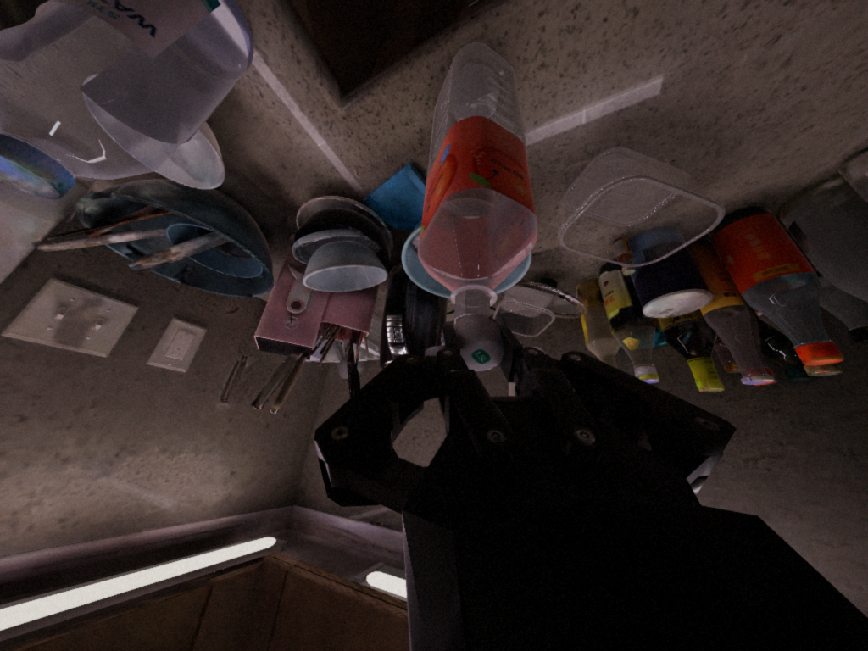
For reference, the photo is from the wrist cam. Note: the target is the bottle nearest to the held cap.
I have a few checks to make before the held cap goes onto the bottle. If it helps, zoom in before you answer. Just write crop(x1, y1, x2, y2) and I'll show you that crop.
crop(410, 290, 510, 390)
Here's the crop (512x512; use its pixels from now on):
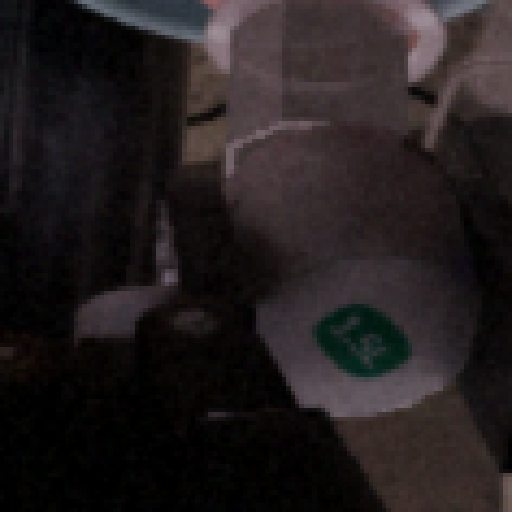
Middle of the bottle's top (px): (314, 166)
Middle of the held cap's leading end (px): (332, 215)
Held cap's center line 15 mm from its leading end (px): (352, 298)
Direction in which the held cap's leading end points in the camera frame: [-0.04, -0.65, 0.75]
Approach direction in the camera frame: [0.07, -0.90, 0.43]
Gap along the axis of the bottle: 7 mm
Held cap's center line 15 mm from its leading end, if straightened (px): (332, 323)
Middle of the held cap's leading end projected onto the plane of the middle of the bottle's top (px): (332, 164)

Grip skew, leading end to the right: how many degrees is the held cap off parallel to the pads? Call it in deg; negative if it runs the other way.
-0.1

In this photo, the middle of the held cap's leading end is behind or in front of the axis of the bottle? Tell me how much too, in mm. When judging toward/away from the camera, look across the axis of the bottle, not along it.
In front, 1 mm

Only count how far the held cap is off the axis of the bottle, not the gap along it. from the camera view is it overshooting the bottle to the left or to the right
to the right

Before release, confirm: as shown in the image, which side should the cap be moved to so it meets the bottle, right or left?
Left

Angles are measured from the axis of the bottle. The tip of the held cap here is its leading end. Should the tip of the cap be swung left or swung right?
It should be swung right.

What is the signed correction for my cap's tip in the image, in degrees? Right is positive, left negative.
9.0°

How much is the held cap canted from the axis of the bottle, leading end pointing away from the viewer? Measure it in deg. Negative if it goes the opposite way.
22.7

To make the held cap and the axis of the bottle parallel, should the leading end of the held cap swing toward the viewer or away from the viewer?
Toward
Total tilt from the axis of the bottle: 24.3 degrees
